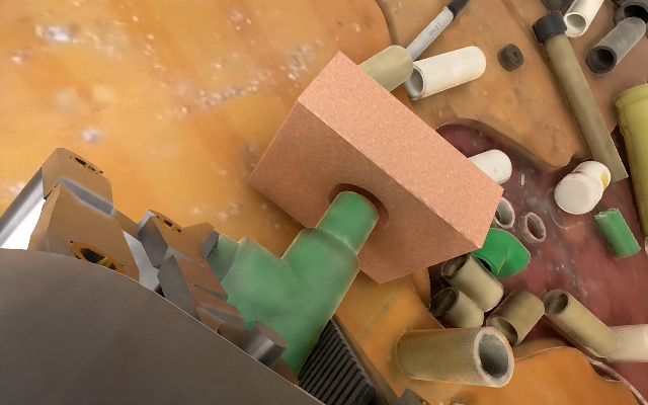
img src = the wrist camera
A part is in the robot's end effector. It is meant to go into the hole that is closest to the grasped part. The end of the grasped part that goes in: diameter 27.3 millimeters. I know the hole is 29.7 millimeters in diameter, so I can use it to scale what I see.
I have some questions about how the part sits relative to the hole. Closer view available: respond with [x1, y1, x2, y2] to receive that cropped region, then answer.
[240, 80, 520, 360]
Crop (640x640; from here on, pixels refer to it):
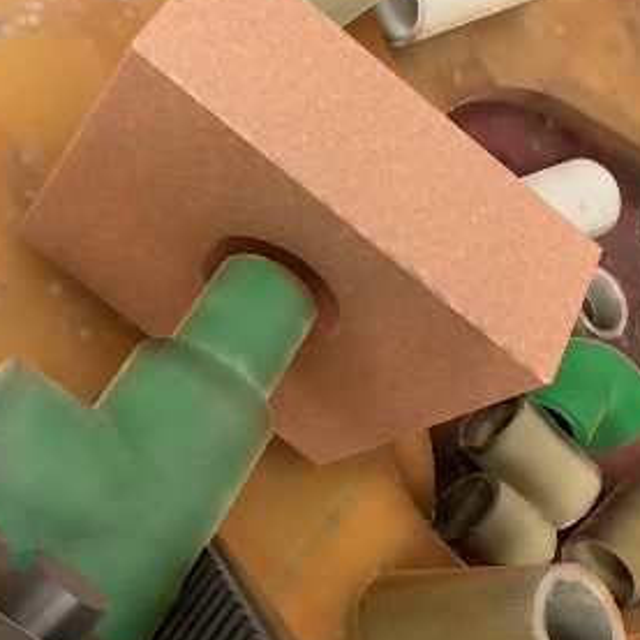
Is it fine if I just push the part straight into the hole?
No. Shift the part 5 mm away from the camera. Then guide it straight in.
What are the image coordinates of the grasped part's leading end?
[268, 291]
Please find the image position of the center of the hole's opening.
[269, 292]
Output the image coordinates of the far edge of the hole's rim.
[248, 326]
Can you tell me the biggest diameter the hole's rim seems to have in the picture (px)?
157 px
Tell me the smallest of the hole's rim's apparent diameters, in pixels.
85 px
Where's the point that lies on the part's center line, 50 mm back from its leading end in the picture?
[125, 517]
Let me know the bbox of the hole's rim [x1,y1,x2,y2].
[200, 235, 341, 345]
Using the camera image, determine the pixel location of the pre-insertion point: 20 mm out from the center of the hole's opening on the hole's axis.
[220, 372]
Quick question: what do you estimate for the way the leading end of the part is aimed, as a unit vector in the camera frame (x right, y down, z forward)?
[0.49, -0.70, 0.51]
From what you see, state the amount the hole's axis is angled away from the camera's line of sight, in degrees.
57 degrees
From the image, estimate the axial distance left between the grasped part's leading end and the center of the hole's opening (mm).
3 mm
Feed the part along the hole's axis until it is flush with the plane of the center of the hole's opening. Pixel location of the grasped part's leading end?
[276, 279]
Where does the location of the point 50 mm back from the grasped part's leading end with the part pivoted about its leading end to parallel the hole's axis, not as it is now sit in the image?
[128, 518]
